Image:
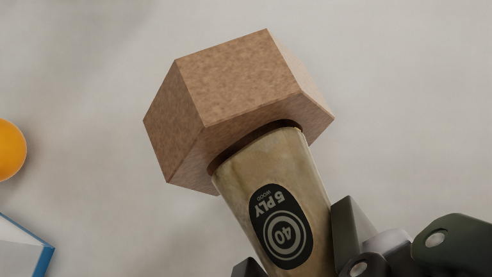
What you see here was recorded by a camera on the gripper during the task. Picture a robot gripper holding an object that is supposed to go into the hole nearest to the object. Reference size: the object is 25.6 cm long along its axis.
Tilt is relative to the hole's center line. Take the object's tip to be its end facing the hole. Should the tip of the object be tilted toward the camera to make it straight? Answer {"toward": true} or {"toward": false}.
{"toward": false}
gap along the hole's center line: 3.0 mm
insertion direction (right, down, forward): [-0.39, -0.81, 0.44]
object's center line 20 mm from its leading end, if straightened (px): [280, 205]
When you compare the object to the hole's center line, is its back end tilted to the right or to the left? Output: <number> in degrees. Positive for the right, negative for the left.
0.0
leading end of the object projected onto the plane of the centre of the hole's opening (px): [252, 147]
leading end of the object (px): [255, 154]
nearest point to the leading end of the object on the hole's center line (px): [257, 157]
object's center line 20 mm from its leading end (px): [281, 206]
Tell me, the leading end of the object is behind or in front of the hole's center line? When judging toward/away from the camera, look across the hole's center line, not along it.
in front
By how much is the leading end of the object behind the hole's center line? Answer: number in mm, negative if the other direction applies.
-3.1
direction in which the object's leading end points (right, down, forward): [-0.40, -0.82, 0.41]
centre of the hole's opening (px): [254, 150]
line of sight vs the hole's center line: 65.6 degrees
